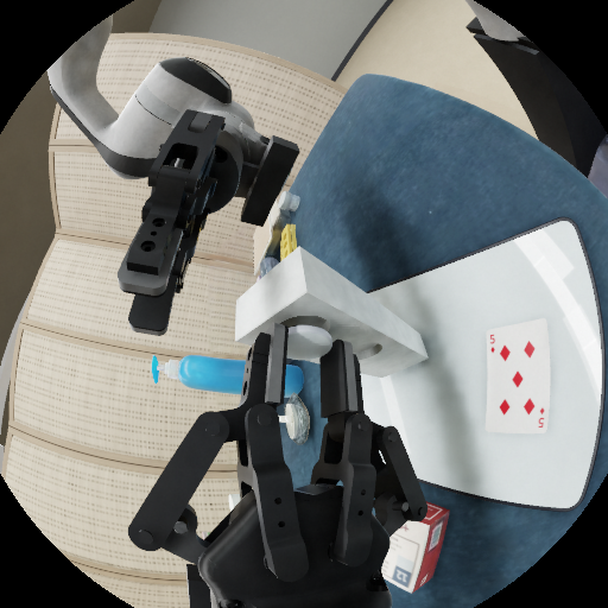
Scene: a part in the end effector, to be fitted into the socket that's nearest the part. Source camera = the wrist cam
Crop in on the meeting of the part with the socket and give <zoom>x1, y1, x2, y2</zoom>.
<zoom>240, 280, 360, 400</zoom>
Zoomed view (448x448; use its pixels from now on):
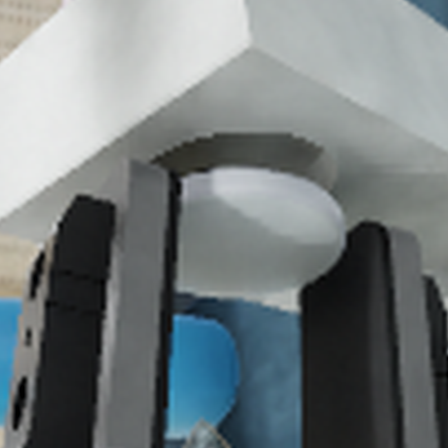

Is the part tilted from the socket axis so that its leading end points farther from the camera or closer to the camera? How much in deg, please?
farther, 5.3°
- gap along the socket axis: 3.3 mm
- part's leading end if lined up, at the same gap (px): (235, 208)

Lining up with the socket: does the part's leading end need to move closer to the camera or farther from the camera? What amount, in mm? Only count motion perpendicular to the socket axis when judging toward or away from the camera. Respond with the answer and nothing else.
farther, 1.6 mm
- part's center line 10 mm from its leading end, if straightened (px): (245, 267)
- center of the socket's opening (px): (233, 188)

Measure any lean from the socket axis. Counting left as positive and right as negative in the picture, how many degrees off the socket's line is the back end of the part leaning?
5.3°

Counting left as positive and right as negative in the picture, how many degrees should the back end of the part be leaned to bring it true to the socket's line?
-5.3°
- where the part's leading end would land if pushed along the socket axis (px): (233, 182)
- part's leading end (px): (236, 202)
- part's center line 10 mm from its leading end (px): (238, 265)
